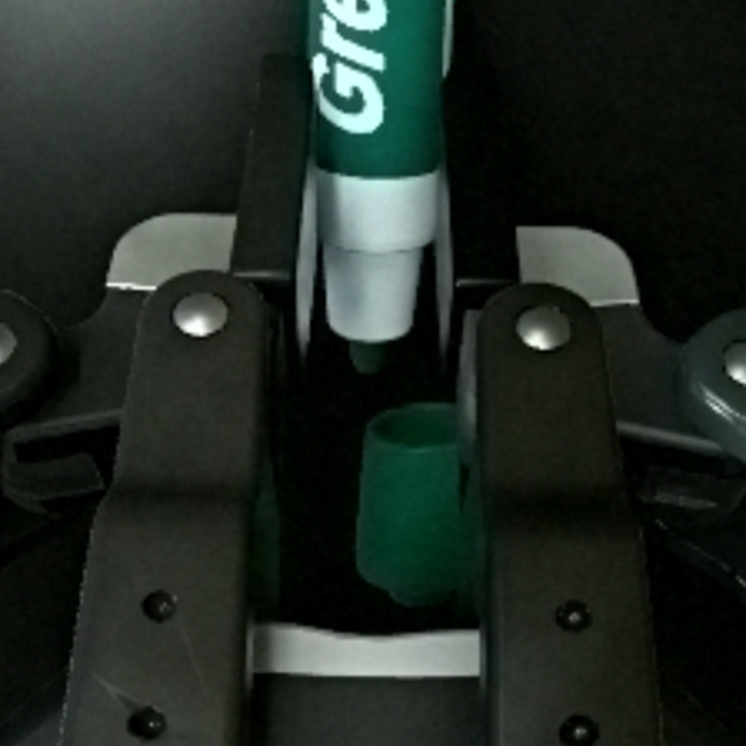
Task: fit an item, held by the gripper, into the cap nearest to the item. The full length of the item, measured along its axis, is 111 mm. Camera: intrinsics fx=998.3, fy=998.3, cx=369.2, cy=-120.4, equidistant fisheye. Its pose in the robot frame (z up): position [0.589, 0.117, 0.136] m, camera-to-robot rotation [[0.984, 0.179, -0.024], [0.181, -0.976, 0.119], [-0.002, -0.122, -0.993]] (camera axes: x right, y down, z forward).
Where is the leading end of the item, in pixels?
(368, 370)

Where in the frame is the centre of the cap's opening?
(426, 424)

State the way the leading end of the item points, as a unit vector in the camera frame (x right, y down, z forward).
[-0.03, 1.00, 0.01]

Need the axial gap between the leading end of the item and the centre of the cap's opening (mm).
7.0 mm

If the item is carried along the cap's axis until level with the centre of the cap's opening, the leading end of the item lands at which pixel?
(370, 415)

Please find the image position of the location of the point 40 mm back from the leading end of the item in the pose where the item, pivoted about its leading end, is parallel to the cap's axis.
(355, 80)

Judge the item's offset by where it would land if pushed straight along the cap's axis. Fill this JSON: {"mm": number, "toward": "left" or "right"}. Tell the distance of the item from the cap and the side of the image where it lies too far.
{"mm": 7.4, "toward": "left"}

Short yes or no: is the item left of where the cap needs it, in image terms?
Yes

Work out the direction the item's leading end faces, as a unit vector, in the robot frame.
[0.15, -0.98, -0.14]

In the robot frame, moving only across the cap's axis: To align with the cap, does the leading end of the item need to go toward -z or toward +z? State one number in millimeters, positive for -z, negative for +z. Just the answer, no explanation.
-3.8

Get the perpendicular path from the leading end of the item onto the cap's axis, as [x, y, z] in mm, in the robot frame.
[7.2, 1.6, 3.8]

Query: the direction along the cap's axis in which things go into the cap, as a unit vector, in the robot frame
[0.22, -0.97, 0.00]

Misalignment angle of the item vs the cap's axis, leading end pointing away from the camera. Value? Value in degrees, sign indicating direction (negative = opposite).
8

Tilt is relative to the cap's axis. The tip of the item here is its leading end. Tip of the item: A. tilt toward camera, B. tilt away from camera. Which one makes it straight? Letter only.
A

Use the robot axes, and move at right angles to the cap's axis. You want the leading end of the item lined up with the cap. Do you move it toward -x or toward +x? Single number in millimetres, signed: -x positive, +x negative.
-7.2

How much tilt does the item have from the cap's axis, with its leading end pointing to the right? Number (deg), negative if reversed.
-4

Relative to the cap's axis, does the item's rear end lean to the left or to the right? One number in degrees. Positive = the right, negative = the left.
4

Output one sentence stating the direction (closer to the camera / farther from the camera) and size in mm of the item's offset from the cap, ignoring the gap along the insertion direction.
The item is 3.7 mm farther from the camera.

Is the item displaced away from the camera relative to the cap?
Yes

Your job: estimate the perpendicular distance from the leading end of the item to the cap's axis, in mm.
8.3 mm
